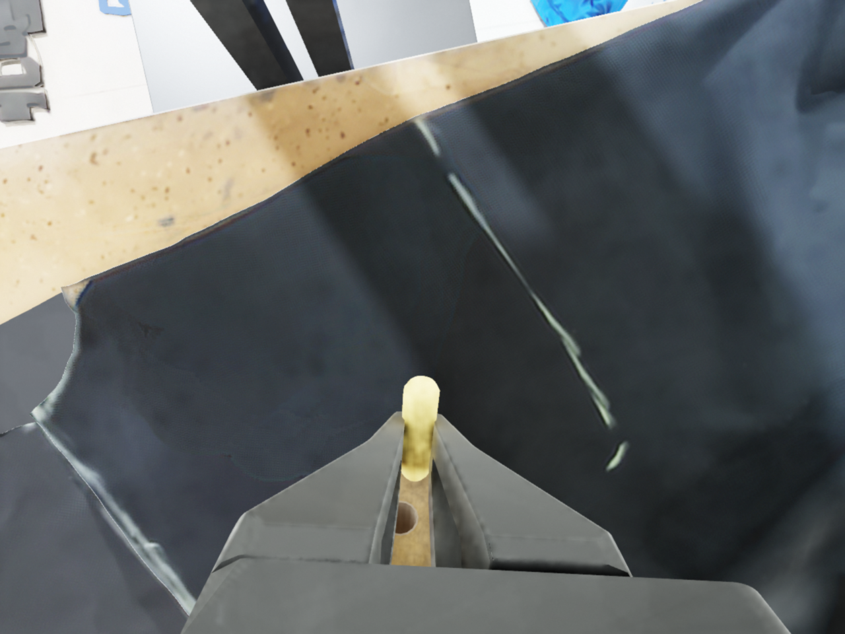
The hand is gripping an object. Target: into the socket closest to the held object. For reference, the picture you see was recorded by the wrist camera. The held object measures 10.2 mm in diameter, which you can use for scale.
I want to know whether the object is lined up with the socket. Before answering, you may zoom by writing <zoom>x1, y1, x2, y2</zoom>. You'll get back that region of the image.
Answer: <zoom>310, 370, 530, 590</zoom>
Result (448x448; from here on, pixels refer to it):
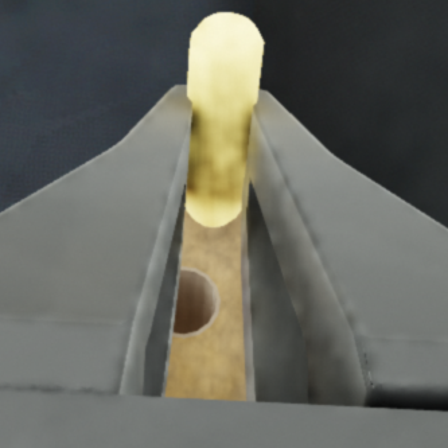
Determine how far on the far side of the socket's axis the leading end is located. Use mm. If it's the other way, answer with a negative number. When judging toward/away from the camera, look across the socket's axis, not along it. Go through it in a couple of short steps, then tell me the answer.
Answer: Leading end at (212, 211), socket at (182, 300)
Gap along the axis ≈ 14.6 mm
Pushed straight in, it lands at (208, 266)
Its miss has a component of 35.9 px away from the camera
Scale that way ≈ 5.52 px/mm
Offset = 35.9 / 5.52 = 6.5 mm
=> +6.5
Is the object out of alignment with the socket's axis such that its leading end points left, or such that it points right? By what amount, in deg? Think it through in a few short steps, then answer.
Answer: Leading end at (212, 211)
30 mm back along its center line: (224, 75)
If it were straight, that would be at (221, 75)
The difference has a component of 2.6 px right
At about 6.97 px/mm, that's 2.6 / 6.97 = 0.4 mm
Its rear end leans asin(0.4 / 30) = 1° that way, so its leading end points left
=> 1° left
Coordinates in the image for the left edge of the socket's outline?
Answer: (148, 299)
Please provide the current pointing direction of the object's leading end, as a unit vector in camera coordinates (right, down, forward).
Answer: [-0.07, 0.85, 0.52]
